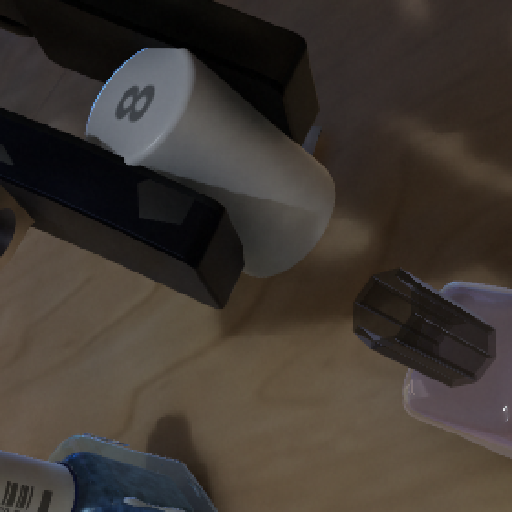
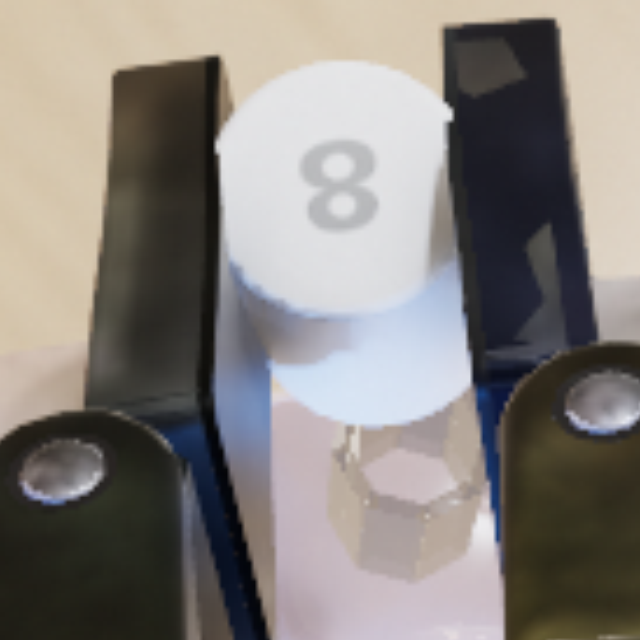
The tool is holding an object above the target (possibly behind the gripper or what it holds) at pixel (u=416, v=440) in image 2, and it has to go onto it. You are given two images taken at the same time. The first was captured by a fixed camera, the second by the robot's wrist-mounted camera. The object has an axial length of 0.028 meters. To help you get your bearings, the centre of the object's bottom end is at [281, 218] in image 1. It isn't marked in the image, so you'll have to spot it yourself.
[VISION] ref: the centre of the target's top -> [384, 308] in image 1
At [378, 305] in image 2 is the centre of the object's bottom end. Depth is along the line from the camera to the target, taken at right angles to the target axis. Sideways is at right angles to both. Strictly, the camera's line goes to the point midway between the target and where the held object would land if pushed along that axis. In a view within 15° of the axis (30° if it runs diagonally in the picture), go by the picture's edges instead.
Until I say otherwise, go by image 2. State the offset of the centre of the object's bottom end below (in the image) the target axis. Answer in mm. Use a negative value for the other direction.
-2.4
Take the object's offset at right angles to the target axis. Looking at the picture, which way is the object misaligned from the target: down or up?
Up
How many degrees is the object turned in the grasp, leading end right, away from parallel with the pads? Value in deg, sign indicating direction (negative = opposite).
0
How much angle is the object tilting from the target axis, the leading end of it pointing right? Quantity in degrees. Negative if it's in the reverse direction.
+6
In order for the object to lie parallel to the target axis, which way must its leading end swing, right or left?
Left
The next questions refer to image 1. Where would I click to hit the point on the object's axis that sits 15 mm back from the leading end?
[207, 159]
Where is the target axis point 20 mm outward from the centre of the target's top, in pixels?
[303, 264]
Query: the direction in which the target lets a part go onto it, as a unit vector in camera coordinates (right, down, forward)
[0.61, 0.27, 0.74]
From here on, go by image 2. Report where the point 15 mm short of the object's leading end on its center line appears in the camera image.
[358, 244]
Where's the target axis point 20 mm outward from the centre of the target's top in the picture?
[426, 375]
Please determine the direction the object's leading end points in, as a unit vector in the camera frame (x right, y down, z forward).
[0.00, 0.29, 0.96]
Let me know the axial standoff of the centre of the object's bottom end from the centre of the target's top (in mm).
29.6 mm
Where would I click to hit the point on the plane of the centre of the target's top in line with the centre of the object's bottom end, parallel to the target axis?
[368, 409]
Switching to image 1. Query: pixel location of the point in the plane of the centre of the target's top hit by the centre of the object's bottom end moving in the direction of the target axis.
[406, 290]
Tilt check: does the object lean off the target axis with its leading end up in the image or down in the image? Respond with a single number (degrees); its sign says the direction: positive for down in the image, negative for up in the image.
+6
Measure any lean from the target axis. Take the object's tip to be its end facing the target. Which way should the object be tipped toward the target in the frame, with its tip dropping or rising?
rising
